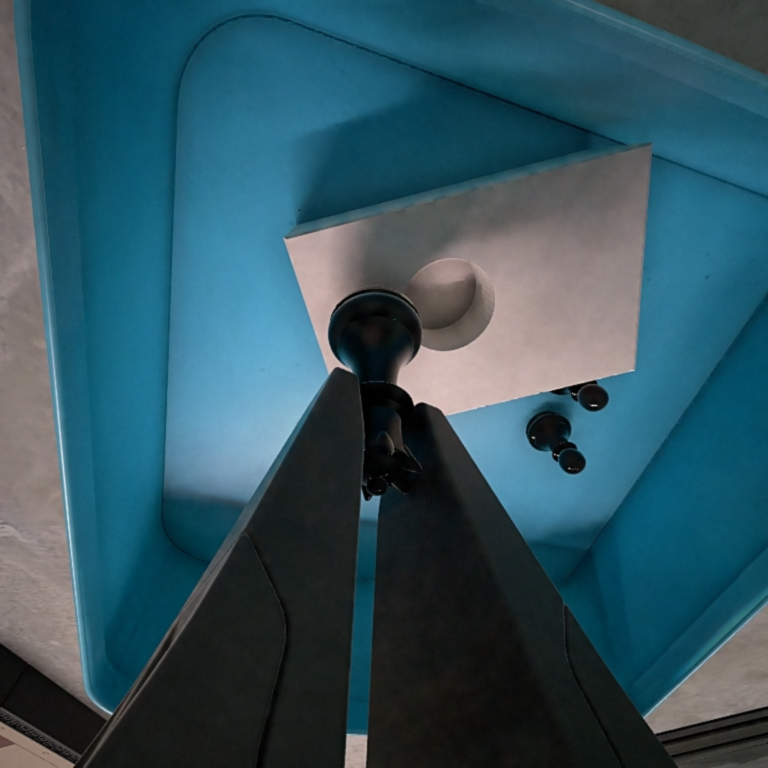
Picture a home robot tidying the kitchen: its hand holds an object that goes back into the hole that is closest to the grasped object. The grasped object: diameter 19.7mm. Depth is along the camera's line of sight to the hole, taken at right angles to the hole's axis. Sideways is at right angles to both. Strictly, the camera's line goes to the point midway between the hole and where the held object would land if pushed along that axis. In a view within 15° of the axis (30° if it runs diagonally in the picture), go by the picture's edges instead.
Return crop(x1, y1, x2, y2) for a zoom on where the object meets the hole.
crop(170, 180, 640, 650)
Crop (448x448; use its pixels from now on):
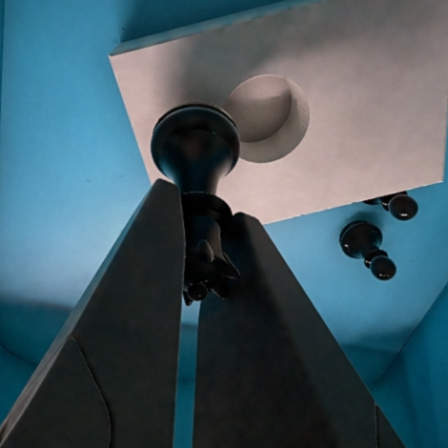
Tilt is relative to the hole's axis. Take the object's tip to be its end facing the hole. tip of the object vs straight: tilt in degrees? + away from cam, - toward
-14°
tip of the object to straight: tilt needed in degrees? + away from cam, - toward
+14°
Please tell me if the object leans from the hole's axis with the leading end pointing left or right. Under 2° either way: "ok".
right
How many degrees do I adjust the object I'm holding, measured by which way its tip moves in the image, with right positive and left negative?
-10°
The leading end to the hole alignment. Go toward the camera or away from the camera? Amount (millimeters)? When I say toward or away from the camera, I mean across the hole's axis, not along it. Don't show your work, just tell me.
8.9 mm away
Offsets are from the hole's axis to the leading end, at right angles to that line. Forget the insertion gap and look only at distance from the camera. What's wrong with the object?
Too close to the camera.
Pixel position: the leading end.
[195, 136]
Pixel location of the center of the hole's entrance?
[265, 121]
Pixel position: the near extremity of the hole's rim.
[247, 79]
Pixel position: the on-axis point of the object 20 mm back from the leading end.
[196, 198]
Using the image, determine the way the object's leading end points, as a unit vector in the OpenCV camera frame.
[-0.02, -0.70, 0.71]
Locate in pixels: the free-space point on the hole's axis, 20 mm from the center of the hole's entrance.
[286, 148]
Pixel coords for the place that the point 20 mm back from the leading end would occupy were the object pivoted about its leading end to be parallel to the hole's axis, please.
[202, 172]
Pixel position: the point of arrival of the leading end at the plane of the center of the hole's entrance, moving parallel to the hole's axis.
[192, 121]
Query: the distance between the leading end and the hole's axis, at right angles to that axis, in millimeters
18.9
